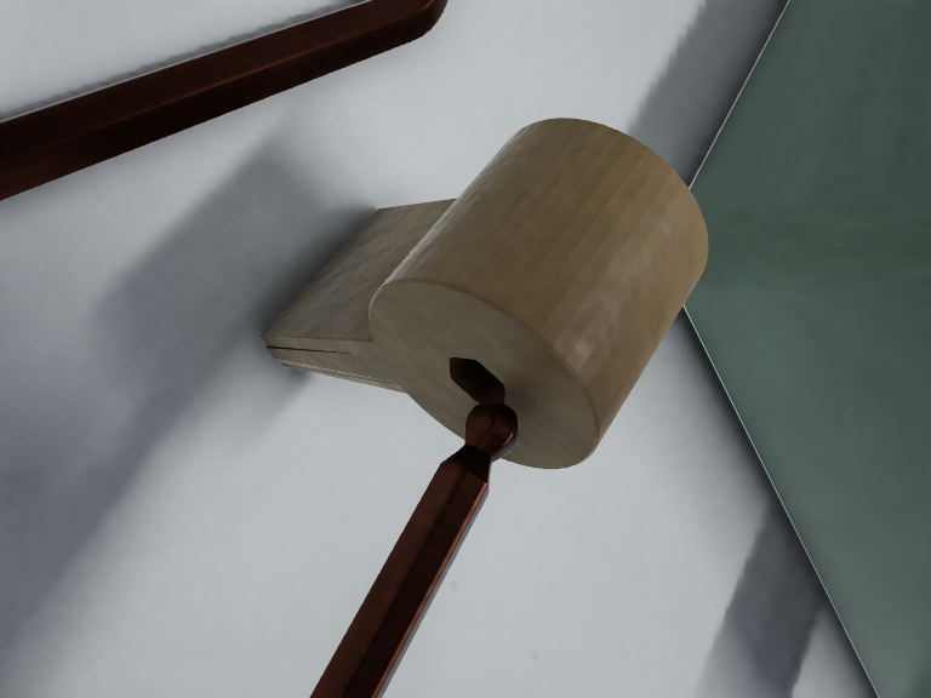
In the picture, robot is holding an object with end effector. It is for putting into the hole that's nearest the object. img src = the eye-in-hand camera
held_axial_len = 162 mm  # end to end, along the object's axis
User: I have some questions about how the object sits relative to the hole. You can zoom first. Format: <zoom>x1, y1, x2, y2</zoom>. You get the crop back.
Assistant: <zoom>370, 280, 650, 560</zoom>
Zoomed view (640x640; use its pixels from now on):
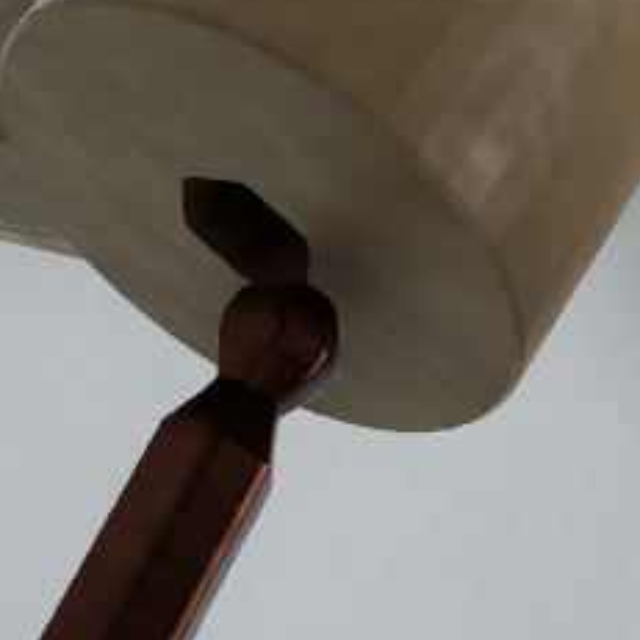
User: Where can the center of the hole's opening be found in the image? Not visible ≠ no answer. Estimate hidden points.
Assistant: [245, 233]
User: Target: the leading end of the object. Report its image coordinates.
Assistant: [304, 294]
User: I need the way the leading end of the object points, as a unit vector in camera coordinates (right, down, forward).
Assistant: [0.46, -0.78, 0.42]
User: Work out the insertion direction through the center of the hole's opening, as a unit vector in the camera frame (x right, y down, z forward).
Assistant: [0.53, -0.69, 0.49]
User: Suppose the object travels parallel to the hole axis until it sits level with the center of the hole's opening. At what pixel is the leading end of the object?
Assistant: [323, 267]
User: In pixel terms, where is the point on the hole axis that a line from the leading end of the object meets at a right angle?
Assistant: [225, 259]
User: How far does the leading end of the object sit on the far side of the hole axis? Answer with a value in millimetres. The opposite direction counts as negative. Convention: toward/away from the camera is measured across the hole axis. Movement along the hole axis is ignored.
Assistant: -3
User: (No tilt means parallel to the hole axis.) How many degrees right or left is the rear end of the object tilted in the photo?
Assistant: 5.8° right.
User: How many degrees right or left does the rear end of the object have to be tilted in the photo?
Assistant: 5.8° left.
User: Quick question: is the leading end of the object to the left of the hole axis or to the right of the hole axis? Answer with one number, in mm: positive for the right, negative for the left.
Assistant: 6
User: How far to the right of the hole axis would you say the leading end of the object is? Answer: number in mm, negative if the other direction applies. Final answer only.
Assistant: 6
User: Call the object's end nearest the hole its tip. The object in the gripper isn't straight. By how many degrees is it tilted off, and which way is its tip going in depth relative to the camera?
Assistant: 4.6°, tip toward the camera
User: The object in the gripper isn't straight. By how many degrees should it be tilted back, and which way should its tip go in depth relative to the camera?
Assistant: 4.6°, tip away from the camera
